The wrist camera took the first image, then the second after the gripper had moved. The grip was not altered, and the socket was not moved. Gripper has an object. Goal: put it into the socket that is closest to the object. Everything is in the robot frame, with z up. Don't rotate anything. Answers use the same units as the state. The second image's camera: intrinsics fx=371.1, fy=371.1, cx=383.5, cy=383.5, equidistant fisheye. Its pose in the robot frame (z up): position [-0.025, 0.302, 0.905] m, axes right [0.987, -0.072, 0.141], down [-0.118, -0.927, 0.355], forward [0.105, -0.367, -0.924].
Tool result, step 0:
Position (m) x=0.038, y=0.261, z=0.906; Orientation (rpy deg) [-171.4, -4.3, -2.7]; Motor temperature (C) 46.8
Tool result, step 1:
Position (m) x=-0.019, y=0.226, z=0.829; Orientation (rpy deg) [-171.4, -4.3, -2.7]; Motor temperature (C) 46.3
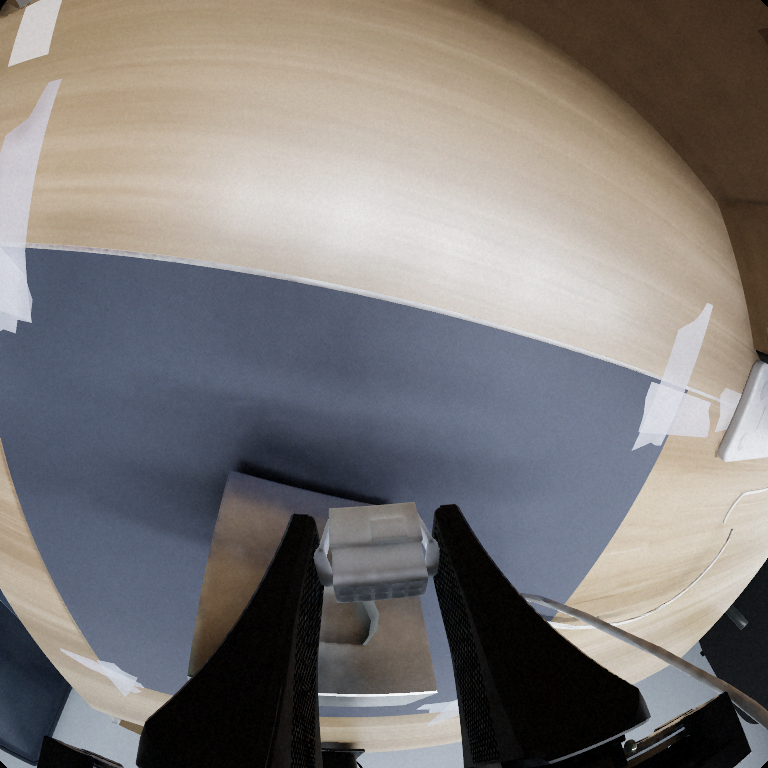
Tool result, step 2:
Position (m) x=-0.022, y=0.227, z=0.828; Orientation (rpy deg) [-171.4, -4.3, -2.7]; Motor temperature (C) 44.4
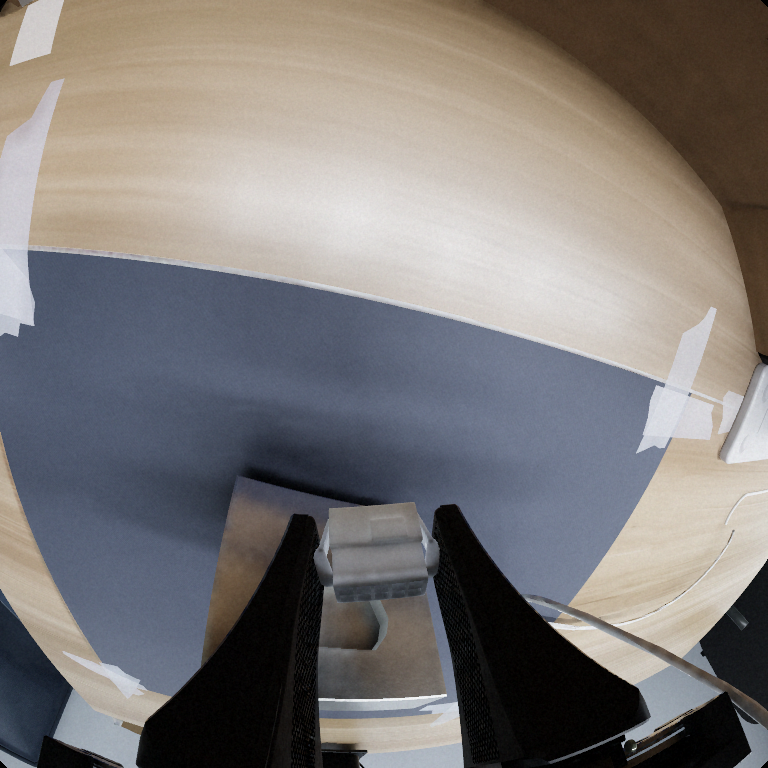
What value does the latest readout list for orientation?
[-171.4, -4.3, -2.7]
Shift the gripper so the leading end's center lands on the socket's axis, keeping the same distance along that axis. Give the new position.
x=-0.022, y=0.227, z=0.828
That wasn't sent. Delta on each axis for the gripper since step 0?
x=-0.060, y=-0.034, z=-0.078
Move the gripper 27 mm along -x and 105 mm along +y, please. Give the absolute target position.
x=-0.049, y=0.332, z=0.828
